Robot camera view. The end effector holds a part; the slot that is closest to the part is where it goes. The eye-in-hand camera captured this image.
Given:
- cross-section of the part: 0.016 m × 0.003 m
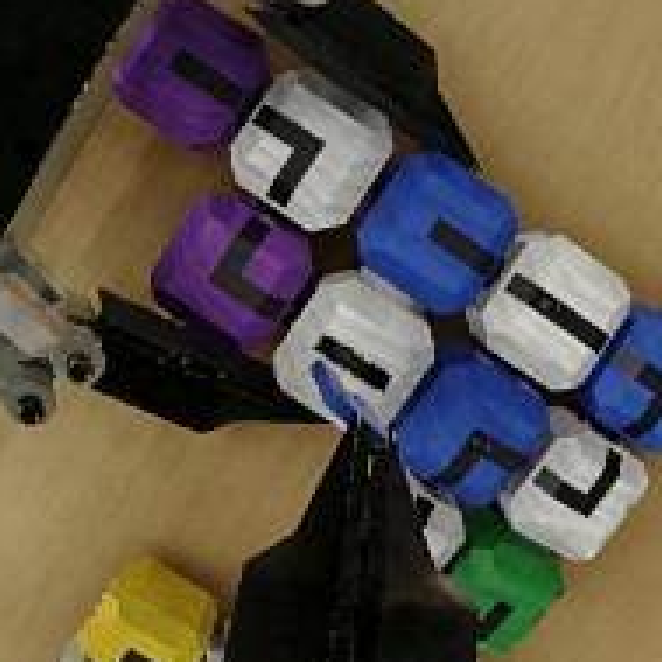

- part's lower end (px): [338, 384]
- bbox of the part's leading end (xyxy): [309, 355, 367, 411]
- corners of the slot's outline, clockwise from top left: [325, 334], [393, 377], [382, 393], [314, 349]
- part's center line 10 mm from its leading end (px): [347, 401]
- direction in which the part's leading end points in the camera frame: [-0.15, -0.08, 0.99]
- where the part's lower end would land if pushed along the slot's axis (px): [338, 380]
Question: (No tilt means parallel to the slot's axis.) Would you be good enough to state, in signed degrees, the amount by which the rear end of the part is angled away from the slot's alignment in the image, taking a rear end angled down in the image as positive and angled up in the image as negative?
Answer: +4.4°
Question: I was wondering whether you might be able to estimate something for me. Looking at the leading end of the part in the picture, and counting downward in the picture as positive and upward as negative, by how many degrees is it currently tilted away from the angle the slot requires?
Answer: -4.4°
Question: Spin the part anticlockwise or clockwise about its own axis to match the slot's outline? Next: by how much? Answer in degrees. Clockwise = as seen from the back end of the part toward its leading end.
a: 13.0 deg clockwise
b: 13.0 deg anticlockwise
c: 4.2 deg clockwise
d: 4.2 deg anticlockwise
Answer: b
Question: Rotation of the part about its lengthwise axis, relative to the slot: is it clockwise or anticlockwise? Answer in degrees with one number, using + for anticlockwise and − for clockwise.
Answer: -13.0
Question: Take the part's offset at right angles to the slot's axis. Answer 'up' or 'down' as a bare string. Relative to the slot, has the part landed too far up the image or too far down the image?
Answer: down
